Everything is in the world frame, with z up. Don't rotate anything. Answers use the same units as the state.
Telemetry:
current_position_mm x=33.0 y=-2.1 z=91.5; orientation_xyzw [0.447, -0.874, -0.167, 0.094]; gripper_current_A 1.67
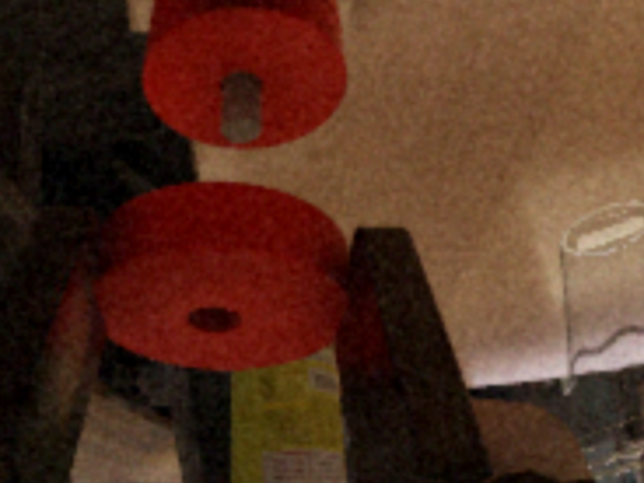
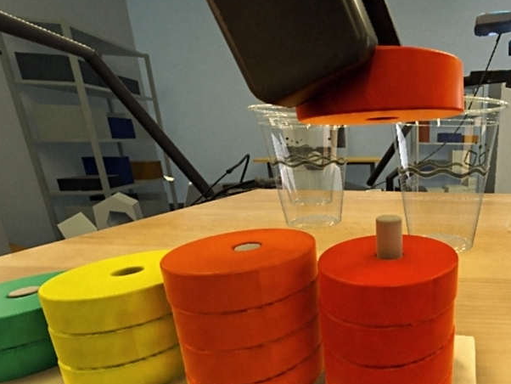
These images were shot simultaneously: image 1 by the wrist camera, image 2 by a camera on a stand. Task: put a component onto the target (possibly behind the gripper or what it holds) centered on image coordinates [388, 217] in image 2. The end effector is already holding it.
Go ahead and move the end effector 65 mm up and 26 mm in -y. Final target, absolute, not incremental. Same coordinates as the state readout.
x=33.0 y=-28.1 z=156.5
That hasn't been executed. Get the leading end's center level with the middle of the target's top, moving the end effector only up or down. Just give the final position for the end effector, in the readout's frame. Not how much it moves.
x=33.0 y=-2.1 z=67.6
